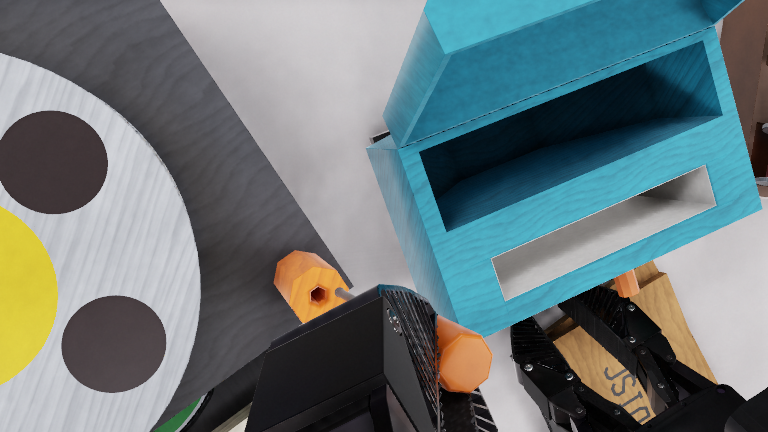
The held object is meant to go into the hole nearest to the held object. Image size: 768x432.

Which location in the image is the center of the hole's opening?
[319, 296]
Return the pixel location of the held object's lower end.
[338, 291]
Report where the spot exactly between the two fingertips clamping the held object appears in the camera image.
[407, 362]
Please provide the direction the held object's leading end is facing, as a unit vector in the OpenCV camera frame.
[-0.36, -0.08, 0.93]
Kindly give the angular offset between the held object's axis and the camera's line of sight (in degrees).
20°
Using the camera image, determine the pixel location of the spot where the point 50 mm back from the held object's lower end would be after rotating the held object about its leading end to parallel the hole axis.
[374, 324]
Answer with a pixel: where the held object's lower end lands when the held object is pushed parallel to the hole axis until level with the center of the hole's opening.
[324, 279]
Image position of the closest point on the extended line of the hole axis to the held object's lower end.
[332, 309]
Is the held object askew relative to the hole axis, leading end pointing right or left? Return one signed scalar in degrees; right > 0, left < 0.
-5
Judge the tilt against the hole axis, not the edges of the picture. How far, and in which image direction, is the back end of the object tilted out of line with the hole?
5° to the right
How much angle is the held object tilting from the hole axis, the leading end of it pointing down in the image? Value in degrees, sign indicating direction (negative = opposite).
1
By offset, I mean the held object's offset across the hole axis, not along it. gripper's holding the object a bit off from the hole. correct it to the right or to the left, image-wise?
to the left
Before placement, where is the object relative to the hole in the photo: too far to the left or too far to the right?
It's too far to the right.
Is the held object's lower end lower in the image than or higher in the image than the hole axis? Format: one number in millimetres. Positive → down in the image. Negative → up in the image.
-6.4
